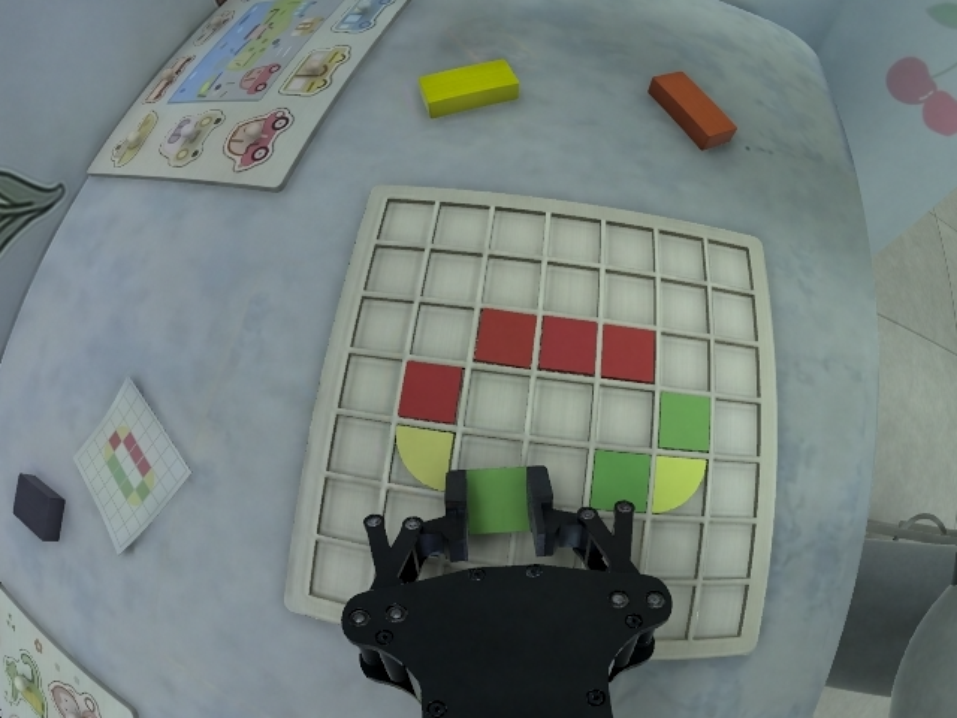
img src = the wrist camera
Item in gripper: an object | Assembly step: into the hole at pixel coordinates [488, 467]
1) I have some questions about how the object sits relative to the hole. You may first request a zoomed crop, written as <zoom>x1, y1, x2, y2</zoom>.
<zoom>390, 370, 610, 590</zoom>
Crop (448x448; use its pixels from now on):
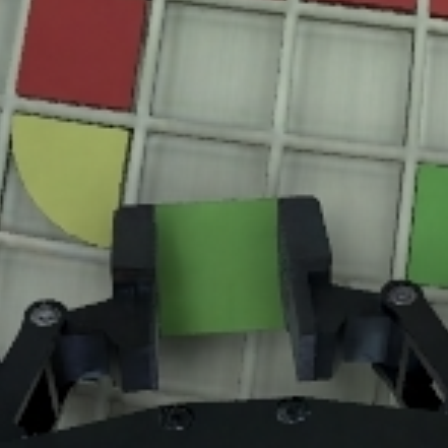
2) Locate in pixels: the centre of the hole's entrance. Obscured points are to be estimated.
(200, 199)
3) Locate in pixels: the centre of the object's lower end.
(217, 265)
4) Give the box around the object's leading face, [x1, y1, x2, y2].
[148, 197, 286, 332]
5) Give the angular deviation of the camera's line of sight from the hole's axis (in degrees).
3 degrees
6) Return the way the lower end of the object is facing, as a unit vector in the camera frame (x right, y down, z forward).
[0.01, 0.20, 0.98]
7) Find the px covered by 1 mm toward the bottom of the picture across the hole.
4.7
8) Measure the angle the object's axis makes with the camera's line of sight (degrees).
7 degrees
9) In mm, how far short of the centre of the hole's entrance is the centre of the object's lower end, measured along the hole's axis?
Unclear from nearly end-on: probably 0 to 20 mm. A side view would help.
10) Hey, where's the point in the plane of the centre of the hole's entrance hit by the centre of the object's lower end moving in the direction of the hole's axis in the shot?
(217, 264)
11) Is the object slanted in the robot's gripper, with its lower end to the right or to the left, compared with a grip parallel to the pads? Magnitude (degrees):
Unclear from this view: probably between 30 degrees left and 9 degrees right. A closer look or another angle would help.
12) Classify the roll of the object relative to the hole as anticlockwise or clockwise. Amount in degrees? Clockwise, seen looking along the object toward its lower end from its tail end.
Anticlockwise, 11 degrees
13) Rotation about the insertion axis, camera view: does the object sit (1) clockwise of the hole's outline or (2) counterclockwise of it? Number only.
2
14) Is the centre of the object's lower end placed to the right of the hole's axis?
Yes
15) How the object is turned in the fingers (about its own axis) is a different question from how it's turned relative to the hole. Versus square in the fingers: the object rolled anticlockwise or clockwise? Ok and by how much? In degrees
0 degrees
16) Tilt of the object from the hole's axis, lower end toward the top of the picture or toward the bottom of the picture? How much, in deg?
Hard to tell from this view: probably between 22 degrees up and 20 degrees down. A closer look or another angle would help.
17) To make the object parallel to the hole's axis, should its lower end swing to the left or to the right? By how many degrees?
Hard to tell from this view: probably between 29 degrees left and 12 degrees right. I'd look again from closer, or from another side.
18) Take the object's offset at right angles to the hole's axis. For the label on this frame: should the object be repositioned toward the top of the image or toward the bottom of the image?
Top
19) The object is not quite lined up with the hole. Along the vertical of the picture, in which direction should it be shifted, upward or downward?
Upward
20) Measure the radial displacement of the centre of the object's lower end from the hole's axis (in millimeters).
14.3 mm
